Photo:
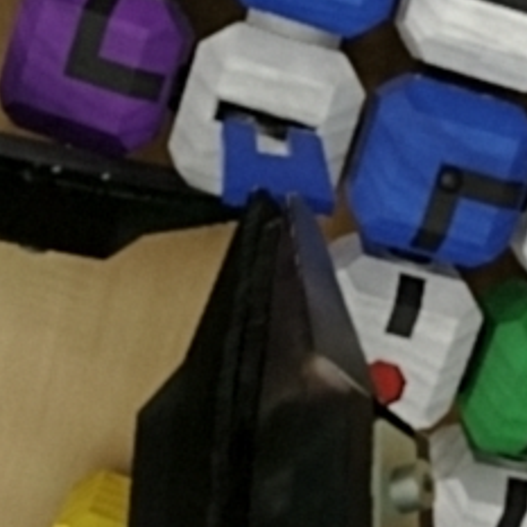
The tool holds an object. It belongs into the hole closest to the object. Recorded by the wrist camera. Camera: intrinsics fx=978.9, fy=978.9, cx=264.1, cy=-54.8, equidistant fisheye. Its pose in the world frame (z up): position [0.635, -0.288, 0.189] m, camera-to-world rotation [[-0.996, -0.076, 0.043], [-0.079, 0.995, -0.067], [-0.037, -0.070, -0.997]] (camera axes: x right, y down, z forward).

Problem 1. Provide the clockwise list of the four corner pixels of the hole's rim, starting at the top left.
[219, 97], [317, 128], [310, 150], [212, 120]

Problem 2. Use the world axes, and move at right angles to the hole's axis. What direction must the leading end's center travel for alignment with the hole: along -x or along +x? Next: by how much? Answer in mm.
+x, 0.9 mm

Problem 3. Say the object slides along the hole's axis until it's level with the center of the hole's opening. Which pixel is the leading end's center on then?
[270, 125]

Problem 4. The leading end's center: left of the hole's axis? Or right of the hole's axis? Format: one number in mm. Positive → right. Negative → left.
0.9

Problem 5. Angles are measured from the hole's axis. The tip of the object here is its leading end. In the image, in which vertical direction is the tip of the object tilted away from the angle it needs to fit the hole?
Up

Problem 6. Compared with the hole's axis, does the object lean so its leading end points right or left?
Left

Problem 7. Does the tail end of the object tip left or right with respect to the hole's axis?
Right

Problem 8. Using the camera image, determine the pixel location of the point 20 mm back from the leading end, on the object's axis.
[278, 194]

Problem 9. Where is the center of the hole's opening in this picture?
[264, 124]

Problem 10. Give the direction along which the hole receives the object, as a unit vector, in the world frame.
[0.00, 0.00, -1.00]

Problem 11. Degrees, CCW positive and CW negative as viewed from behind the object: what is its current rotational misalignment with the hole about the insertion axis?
6°

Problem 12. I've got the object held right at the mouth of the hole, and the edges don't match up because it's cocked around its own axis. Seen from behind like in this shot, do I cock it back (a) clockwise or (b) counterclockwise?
a

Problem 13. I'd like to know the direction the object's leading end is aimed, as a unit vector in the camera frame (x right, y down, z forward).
[-0.06, -0.31, 0.95]

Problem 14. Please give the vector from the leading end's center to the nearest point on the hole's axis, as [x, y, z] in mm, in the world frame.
[0.9, -0.1, 0.0]

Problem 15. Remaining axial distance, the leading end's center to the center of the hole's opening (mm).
Hard to tell from nearly end-on: probably 0 to 7 mm. A look from the side would settle it.

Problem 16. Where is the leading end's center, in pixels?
[269, 127]

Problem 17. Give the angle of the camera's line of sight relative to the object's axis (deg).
29°

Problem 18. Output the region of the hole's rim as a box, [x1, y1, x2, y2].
[212, 97, 317, 150]
